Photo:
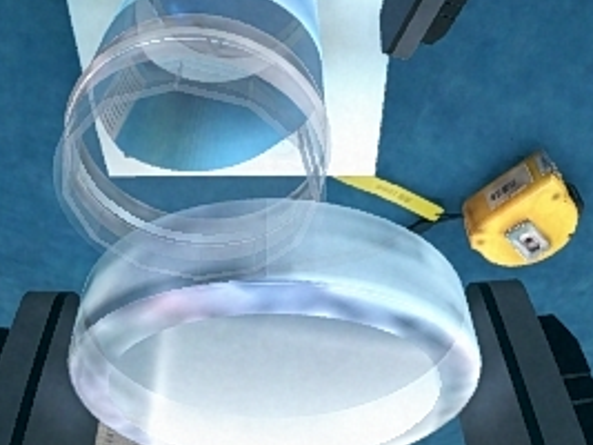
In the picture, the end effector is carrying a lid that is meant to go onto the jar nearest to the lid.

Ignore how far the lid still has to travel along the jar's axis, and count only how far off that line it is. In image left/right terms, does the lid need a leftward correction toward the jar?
Yes

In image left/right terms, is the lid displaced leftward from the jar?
No

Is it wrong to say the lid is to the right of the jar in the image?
No

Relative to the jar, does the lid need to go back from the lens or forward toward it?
Back from the lens, 5 mm.

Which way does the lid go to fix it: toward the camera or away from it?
Away from the camera, 5 mm.
